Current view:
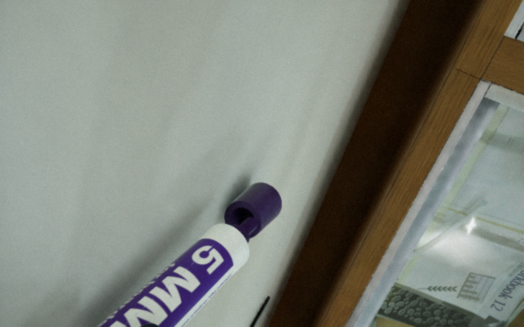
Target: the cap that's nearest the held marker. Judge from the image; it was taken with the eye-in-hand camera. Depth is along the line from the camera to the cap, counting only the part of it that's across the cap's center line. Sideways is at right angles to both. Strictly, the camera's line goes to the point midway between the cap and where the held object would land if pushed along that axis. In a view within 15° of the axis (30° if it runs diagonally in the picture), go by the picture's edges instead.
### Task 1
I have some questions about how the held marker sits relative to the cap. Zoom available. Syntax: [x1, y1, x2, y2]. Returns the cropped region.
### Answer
[170, 150, 300, 280]
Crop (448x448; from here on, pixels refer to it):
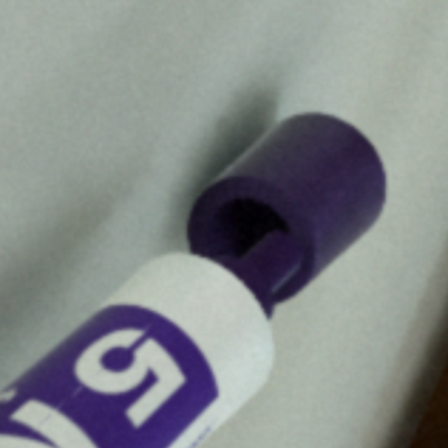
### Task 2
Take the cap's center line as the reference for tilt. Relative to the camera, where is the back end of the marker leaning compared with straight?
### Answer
Away from the camera
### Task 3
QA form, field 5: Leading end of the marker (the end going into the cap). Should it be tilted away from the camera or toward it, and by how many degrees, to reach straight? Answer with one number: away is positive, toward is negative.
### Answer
10°
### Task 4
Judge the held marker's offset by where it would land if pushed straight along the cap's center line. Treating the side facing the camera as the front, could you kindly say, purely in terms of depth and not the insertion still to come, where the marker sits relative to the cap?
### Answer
In front of it
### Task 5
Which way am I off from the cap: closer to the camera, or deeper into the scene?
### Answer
Closer to the camera.
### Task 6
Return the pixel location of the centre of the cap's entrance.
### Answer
(249, 242)
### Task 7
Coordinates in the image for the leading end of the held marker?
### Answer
(291, 242)
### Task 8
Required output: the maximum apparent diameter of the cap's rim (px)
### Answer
94 px
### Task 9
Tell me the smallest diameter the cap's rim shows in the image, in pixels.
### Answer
80 px
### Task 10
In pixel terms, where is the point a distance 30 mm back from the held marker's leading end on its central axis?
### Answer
(141, 383)
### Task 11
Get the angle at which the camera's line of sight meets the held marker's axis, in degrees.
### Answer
41°
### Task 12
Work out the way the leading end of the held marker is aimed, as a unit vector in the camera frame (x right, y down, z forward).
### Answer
[0.46, -0.35, 0.82]
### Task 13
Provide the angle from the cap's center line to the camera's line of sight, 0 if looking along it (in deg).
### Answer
32°
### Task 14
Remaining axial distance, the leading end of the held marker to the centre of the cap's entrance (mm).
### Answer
7.9 mm
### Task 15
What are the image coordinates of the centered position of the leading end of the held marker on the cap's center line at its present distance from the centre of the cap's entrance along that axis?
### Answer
(222, 267)
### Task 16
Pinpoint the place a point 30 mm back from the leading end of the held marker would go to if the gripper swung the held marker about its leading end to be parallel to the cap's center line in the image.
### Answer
(173, 356)
